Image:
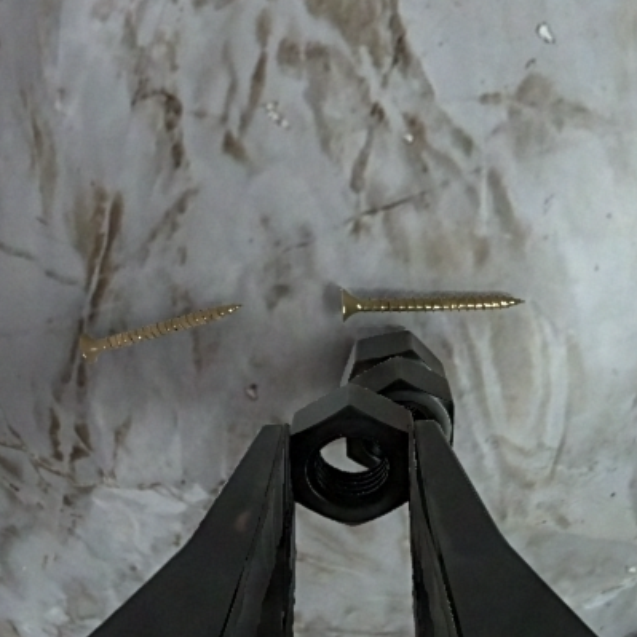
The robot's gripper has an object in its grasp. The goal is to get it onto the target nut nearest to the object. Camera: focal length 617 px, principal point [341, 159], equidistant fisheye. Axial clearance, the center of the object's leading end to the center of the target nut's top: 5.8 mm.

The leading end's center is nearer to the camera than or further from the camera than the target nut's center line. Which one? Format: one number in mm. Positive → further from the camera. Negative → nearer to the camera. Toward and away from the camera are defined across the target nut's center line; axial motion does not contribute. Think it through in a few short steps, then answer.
Leading end at [353, 440], target nut at [399, 434]
Gap along the axis ≈ 5.8 mm
Pushed straight on, it lands at [353, 424]
Its miss has a component of 11.8 px nearer to the camera
Scale that way ≈ 4.32 px/mm
Offset = 11.8 / 4.32 = 2.7 mm
Answer: -2.7
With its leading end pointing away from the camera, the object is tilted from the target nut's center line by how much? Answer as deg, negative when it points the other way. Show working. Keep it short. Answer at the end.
If it were straight, the object would be seen about 33° from end-on
It's seen about 27° from end-on
Its tail end leans 33 - 27 = 6° nearer to the camera, so its leading end points further from the camera
Answer: 6
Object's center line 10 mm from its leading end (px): [351, 466]
